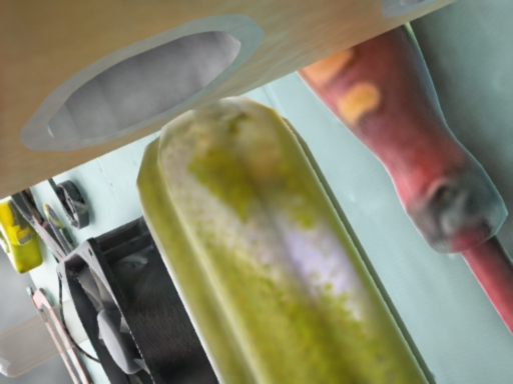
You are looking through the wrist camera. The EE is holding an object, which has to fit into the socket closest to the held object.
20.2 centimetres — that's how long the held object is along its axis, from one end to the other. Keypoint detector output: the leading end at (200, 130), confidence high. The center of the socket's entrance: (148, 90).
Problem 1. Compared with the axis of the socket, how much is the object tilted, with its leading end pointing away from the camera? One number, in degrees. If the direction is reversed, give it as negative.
9

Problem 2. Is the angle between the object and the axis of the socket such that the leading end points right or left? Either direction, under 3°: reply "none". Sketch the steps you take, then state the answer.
Leading end at (200, 130)
20 mm back along its center line: (282, 294)
If it were straight, that would be at (284, 293)
The difference has a component of 2.3 px left
At about 9.49 px/mm, that's 2.3 / 9.49 = 0.2 mm
Its rear end leans asin(0.2 / 20) = 1° that way, so its leading end points right
Answer: none

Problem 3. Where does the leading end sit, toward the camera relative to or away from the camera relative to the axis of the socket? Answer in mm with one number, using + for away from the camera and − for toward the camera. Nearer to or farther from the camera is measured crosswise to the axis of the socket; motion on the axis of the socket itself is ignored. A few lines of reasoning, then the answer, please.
Leading end at (200, 130), socket at (148, 90)
Gap along the axis ≈ 5.4 mm
Pushed straight in, it lands at (178, 87)
Its miss has a component of 11.2 px away from the camera
Scale that way ≈ 2.69 px/mm
Offset = 11.2 / 2.69 = 4.2 mm
Answer: 4.2

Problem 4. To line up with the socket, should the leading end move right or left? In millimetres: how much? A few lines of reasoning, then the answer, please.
Leading end at (200, 130), socket at (148, 90)
Gap along the axis ≈ 5.4 mm
Pushed straight in, it lands at (178, 87)
Its miss has a component of 27.9 px right
Scale that way ≈ 9.33 px/mm
Offset = 27.9 / 9.33 = 3.0 mm
Answer: 3.0 mm left
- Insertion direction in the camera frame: [-0.46, -0.89, 0.07]
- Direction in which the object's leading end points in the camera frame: [-0.45, -0.87, 0.23]
